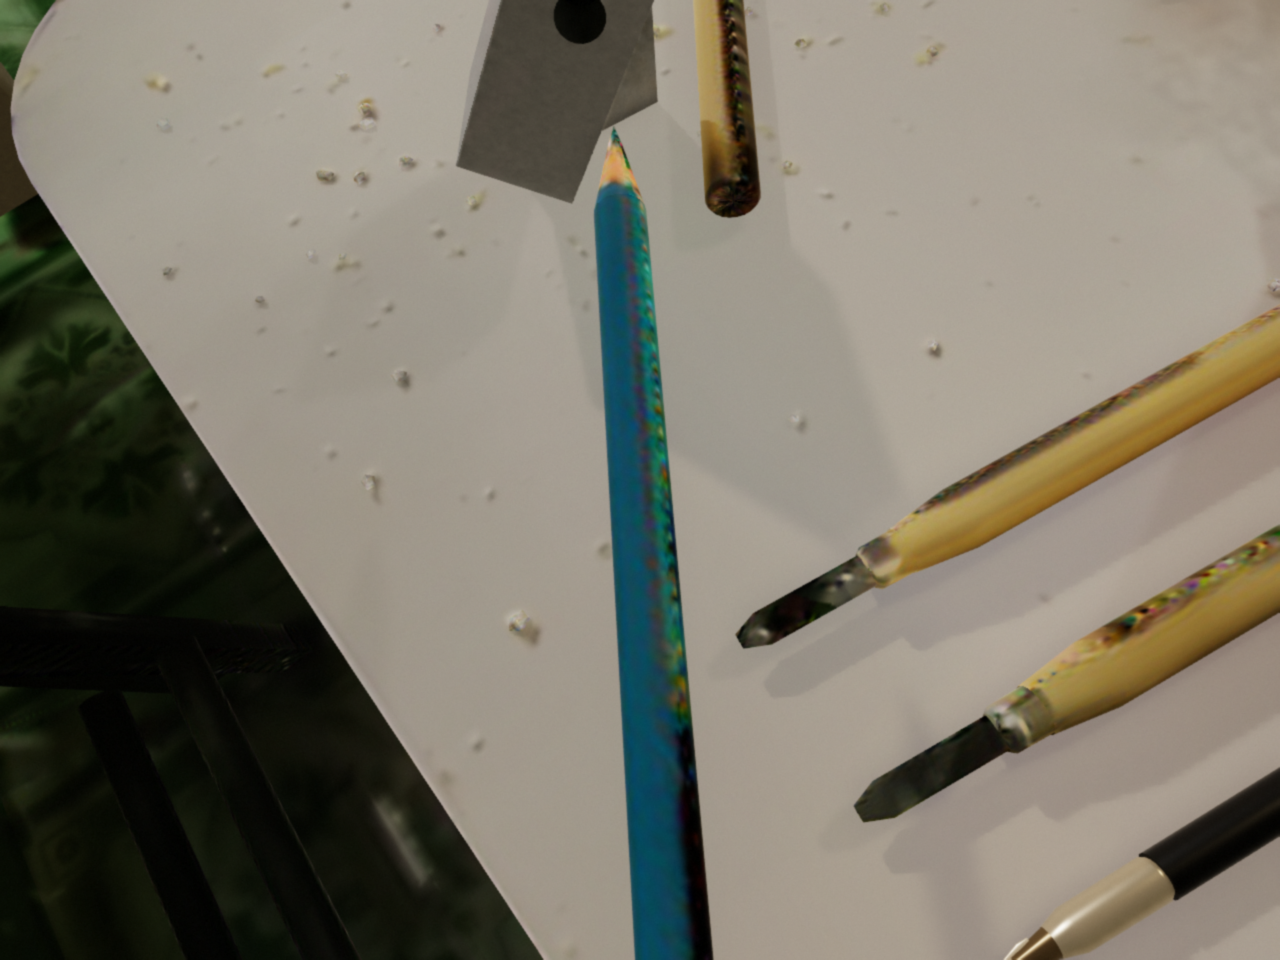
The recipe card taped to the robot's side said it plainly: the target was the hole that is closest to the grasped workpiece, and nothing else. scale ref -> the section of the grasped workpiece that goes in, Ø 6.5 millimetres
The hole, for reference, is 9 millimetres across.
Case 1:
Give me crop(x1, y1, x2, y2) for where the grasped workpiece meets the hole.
crop(340, 0, 750, 410)
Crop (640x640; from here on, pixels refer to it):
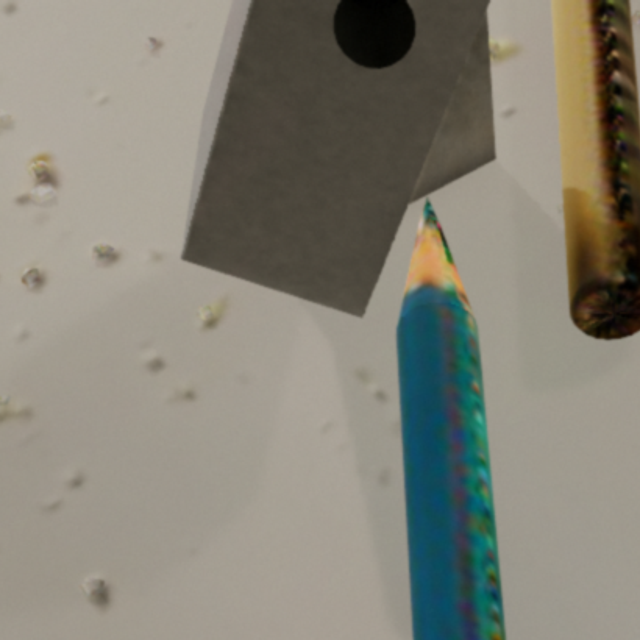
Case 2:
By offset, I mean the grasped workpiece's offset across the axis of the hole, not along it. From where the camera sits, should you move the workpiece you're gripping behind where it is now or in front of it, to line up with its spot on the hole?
In front
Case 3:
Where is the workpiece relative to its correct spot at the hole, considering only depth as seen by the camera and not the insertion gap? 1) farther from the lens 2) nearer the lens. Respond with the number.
1
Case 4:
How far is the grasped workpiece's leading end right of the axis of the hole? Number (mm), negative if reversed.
5.0
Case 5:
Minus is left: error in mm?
5.0 mm
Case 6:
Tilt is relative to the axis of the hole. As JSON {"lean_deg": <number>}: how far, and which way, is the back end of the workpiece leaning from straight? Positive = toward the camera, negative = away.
{"lean_deg": -12}
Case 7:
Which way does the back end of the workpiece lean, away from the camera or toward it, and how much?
Away from the camera, 12 degrees.
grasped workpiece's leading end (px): x=427, y=197
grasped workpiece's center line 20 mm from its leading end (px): x=438, y=356
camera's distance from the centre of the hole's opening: 17.0 cm
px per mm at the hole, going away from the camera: 9.4
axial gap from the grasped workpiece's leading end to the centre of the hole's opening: 31.2 mm
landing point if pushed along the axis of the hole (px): x=420, y=47
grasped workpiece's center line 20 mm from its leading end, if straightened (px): x=433, y=319
